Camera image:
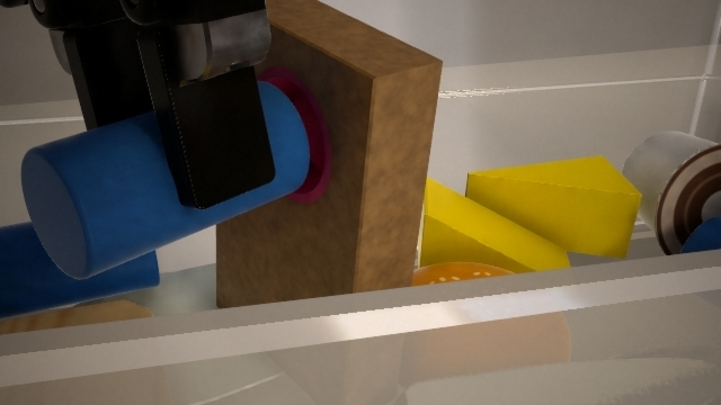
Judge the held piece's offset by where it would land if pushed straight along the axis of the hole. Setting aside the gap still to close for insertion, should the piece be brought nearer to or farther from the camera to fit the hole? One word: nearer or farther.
farther
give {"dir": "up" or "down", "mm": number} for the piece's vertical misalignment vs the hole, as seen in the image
{"dir": "up", "mm": 0.9}
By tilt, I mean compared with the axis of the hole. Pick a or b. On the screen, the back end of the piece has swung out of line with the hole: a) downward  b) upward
a
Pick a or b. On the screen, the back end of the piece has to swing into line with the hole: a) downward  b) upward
b
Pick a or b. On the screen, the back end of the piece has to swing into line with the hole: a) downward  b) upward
b
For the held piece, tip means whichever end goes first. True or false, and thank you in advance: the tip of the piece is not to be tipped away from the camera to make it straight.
True
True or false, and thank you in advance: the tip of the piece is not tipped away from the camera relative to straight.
False
